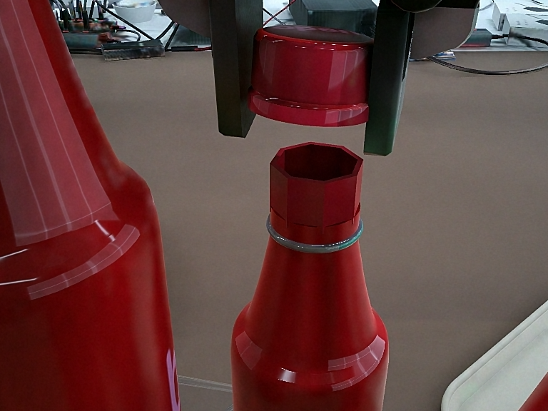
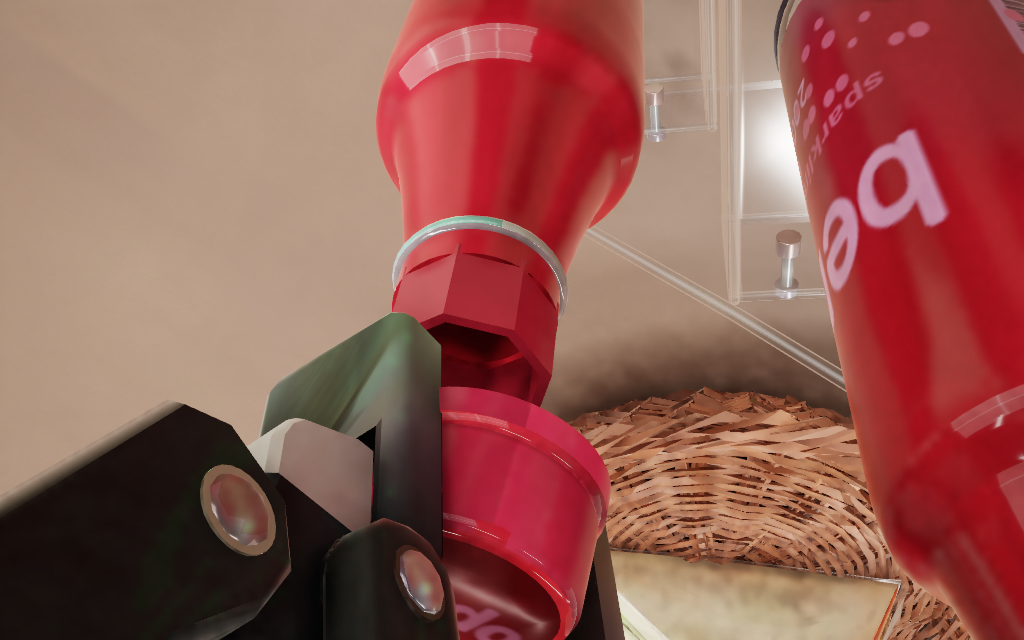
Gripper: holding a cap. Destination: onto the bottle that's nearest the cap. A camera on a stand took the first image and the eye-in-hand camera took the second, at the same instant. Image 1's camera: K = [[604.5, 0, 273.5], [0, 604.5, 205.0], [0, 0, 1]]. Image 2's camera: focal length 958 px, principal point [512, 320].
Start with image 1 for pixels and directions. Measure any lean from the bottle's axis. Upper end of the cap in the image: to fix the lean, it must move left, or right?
left

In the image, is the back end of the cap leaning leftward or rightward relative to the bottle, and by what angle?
Rightward, 3.8°

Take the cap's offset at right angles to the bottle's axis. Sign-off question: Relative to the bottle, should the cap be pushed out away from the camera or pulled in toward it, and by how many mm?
Out away from the camera, 6 mm

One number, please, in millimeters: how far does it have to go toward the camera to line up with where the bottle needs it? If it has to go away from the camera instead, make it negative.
-6 mm

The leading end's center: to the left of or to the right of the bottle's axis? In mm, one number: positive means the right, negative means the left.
-2

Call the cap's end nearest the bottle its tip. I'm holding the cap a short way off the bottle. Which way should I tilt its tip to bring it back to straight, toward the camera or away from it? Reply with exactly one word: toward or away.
away

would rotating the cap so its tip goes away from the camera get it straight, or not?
yes
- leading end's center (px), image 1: [309, 109]
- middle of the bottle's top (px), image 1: [316, 161]
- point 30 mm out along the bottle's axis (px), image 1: [322, 44]
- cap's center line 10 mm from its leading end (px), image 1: [313, 66]
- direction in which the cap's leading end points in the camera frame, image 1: [-0.08, 0.92, 0.39]
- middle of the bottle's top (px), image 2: [462, 380]
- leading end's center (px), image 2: [490, 468]
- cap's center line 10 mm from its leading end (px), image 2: [467, 539]
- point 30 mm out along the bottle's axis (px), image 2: [424, 574]
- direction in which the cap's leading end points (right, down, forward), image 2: [0.25, -0.70, 0.68]
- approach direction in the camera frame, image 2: [0.10, -0.68, 0.73]
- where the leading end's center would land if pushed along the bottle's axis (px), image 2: [505, 370]
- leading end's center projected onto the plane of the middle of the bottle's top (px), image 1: [307, 171]

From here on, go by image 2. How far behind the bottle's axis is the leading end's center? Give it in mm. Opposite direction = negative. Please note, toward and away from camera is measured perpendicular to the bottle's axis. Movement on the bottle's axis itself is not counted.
-3

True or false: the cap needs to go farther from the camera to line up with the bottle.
True
